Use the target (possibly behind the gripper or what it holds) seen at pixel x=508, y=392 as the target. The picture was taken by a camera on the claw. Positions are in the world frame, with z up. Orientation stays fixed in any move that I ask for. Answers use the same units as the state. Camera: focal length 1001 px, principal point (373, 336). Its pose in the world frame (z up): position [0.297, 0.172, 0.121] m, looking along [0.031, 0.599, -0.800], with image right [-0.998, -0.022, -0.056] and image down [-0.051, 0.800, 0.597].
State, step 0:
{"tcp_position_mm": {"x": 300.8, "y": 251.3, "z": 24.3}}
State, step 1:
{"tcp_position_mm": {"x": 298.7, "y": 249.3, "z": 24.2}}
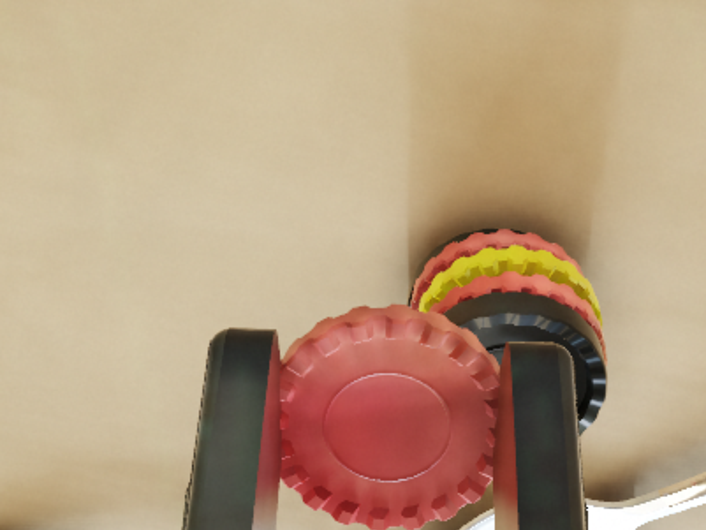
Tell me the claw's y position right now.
249.3 mm

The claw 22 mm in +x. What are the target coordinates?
{"x": 320.7, "y": 249.3, "z": 24.2}

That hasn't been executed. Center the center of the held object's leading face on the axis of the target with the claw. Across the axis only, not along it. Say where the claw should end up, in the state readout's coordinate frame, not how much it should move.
{"x": 279.8, "y": 266.6, "z": 24.2}
